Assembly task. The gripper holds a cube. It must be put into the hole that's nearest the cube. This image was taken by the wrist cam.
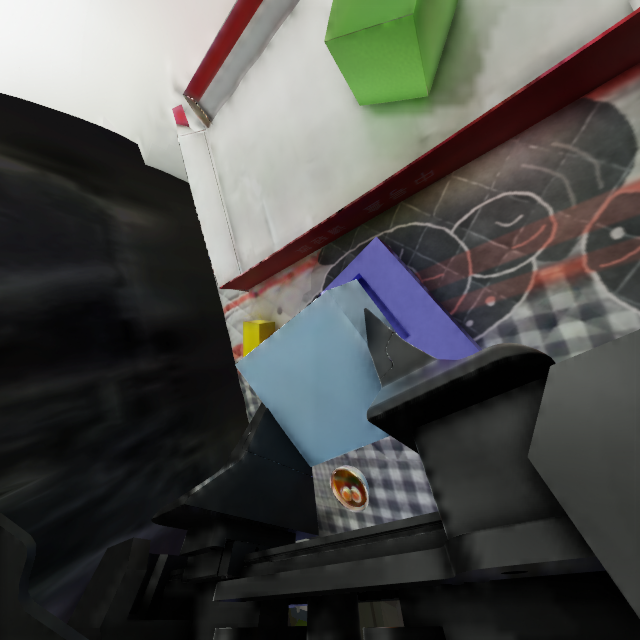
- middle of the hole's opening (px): [354, 326]
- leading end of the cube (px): [347, 343]
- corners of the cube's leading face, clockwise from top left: [290, 330], [356, 278], [416, 358], [340, 398]
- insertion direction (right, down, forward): [0.54, -0.07, 0.84]
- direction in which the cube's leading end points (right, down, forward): [0.33, -0.24, 0.91]
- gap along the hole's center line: 43 mm
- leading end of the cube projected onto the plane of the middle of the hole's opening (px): [370, 334]
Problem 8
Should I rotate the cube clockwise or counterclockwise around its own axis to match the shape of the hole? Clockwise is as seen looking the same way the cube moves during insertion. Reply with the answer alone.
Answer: counterclockwise
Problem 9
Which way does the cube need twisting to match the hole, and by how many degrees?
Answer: Counterclockwise, 5°
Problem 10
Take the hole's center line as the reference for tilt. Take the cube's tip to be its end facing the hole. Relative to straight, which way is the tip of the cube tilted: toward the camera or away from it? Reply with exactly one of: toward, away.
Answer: away
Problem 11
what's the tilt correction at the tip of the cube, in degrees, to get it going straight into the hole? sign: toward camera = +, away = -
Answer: +10°
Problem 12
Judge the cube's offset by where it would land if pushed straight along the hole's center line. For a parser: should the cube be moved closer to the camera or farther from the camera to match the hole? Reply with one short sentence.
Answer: It should be moved farther from the camera.
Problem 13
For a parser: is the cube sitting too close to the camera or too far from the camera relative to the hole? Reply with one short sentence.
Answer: It is too close to the camera.
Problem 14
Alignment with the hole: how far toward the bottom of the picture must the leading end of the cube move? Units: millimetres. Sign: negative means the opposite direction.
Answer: -10
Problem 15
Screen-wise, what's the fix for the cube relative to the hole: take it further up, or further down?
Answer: Take it further up on the screen.
